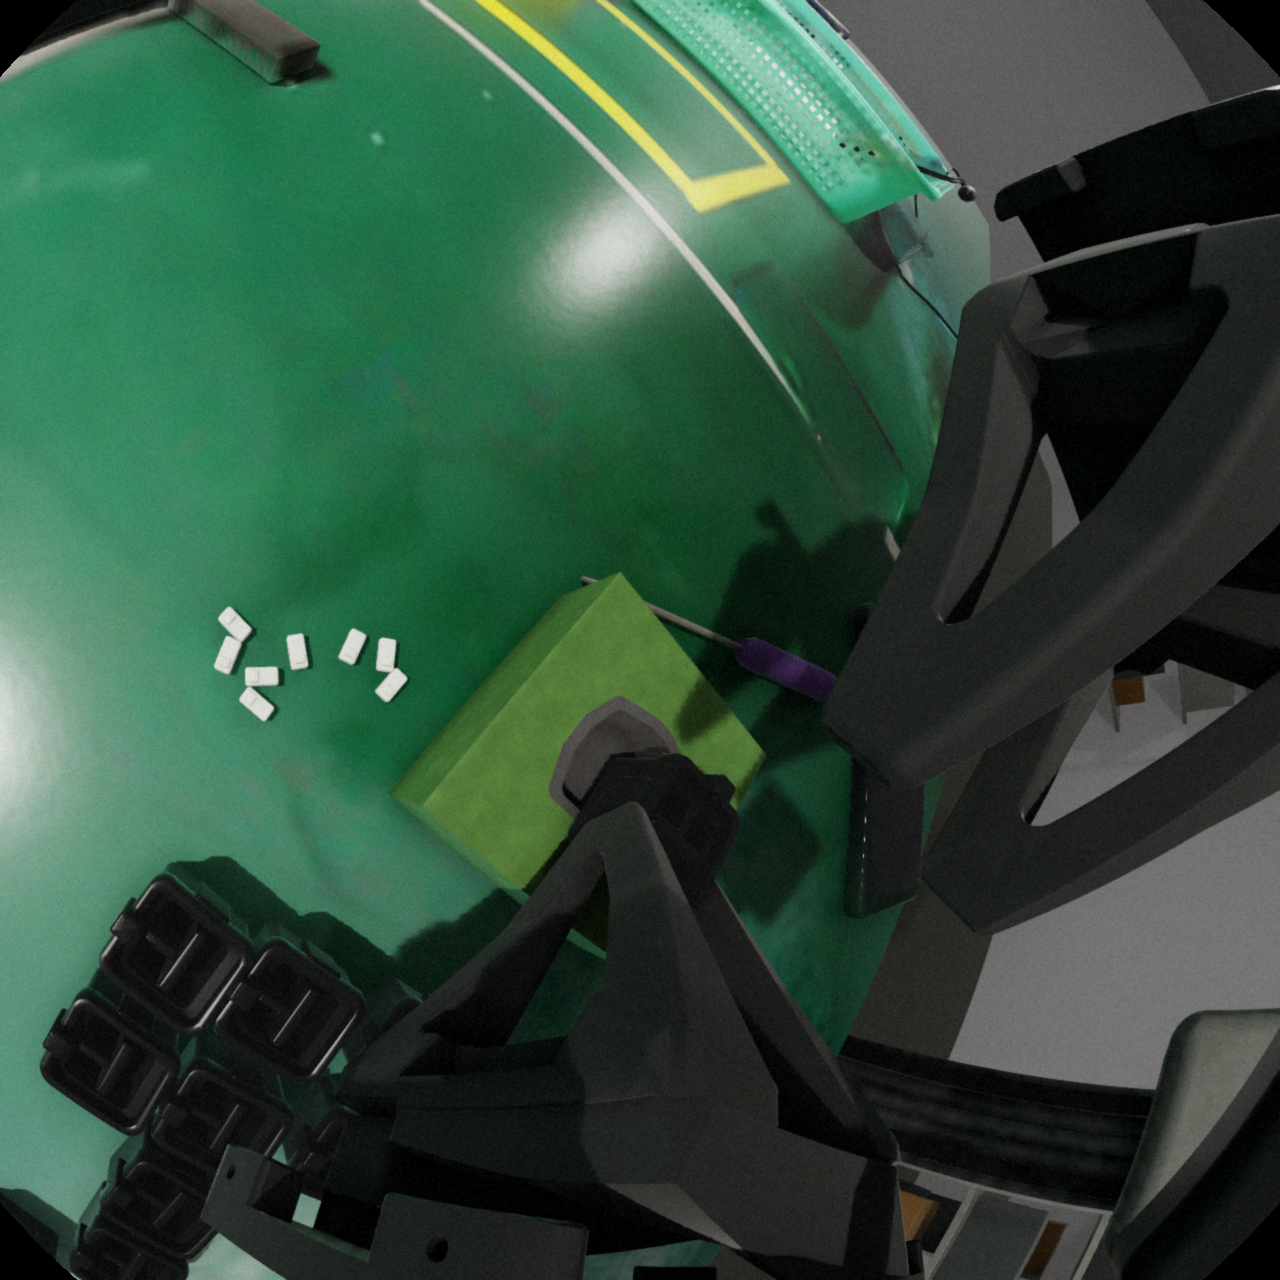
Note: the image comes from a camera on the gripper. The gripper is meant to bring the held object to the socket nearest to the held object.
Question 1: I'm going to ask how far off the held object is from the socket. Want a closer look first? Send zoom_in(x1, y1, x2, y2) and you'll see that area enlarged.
zoom_in(420, 670, 770, 1020)
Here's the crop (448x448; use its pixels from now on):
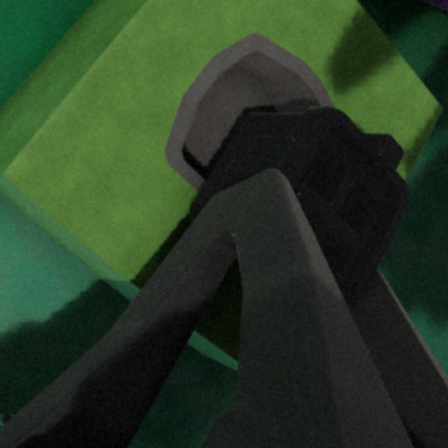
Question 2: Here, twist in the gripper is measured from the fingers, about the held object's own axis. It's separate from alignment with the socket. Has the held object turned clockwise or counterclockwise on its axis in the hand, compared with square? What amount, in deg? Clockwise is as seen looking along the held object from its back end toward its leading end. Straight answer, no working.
2.3 degrees counterclockwise
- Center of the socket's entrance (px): x=264, y=144
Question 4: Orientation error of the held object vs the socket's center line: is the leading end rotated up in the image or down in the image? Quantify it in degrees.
0.6 degrees down
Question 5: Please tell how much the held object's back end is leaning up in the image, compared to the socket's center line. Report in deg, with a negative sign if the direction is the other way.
0.6
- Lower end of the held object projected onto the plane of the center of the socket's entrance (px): x=254, y=198
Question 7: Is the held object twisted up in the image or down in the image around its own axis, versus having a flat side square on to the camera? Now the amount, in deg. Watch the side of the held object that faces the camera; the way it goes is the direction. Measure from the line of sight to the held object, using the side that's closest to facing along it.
27.9 degrees up
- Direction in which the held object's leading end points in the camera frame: [-0.66, 0.14, 0.73]
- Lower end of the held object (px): x=259, y=198
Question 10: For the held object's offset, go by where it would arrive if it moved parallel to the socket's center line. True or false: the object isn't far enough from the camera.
True
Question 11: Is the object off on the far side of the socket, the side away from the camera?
No
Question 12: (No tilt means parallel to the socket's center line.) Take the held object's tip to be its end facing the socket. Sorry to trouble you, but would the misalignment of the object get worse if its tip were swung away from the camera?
No
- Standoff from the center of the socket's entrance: 2 mm
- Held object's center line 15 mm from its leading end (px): x=311, y=206
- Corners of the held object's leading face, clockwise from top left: x=250, y=107, x=326, y=185, x=269, y=286, x=181, y=213
